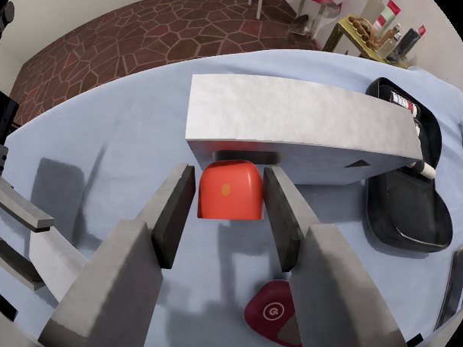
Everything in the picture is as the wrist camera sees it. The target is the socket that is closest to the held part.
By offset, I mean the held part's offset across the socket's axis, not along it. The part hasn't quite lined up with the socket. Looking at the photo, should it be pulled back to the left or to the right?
It should be pulled back to the right.
